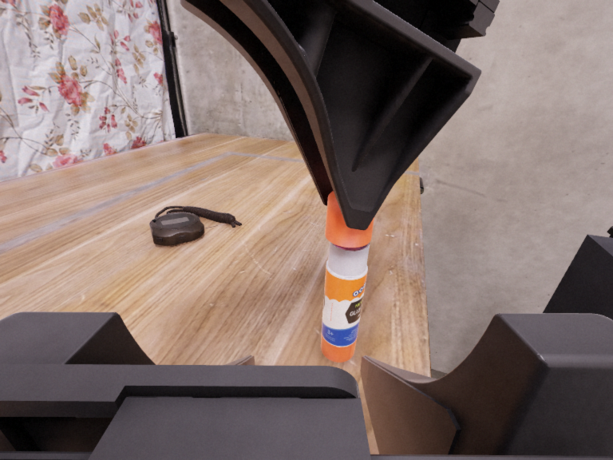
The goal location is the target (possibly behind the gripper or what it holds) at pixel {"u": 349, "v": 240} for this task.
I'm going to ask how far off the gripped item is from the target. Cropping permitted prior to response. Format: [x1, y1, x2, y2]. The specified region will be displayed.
[290, 190, 390, 290]
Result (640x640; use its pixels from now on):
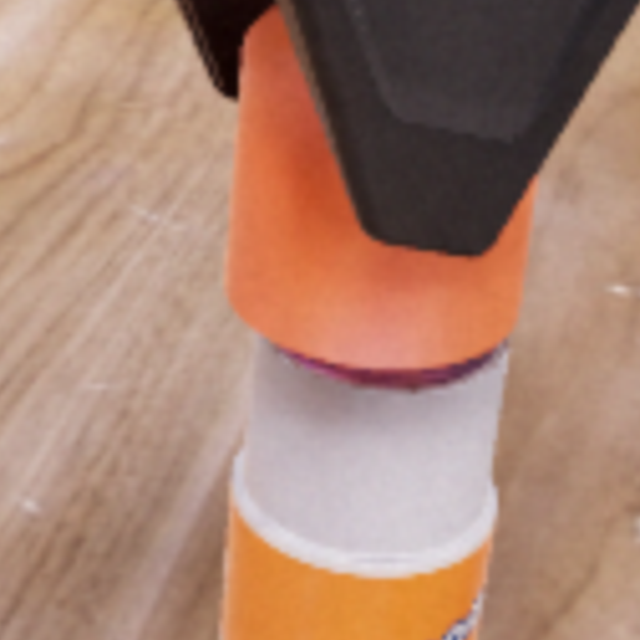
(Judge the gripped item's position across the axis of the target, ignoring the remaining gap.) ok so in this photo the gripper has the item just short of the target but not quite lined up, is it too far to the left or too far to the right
too far to the left
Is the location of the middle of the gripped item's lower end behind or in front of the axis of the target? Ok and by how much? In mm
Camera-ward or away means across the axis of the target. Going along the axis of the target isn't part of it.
in front, 5.9 mm
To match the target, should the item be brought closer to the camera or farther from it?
Farther
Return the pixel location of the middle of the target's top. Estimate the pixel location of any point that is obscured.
[381, 323]
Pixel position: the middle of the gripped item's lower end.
[370, 291]
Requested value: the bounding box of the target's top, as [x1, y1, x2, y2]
[254, 261, 511, 392]
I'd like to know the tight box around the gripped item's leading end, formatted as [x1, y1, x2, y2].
[224, 221, 519, 371]
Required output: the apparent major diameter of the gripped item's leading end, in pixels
297 px
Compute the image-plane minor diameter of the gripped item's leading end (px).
147 px
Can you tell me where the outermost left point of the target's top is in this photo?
[254, 308]
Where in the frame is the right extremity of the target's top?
[511, 338]
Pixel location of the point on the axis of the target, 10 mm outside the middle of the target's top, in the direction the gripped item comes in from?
[392, 230]
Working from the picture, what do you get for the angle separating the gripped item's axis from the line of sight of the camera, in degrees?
60°
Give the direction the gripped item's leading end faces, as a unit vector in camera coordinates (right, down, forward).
[-0.03, 0.87, 0.49]
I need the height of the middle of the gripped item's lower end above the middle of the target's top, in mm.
6.6 mm
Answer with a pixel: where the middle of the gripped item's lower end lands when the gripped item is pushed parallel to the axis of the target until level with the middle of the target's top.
[363, 352]
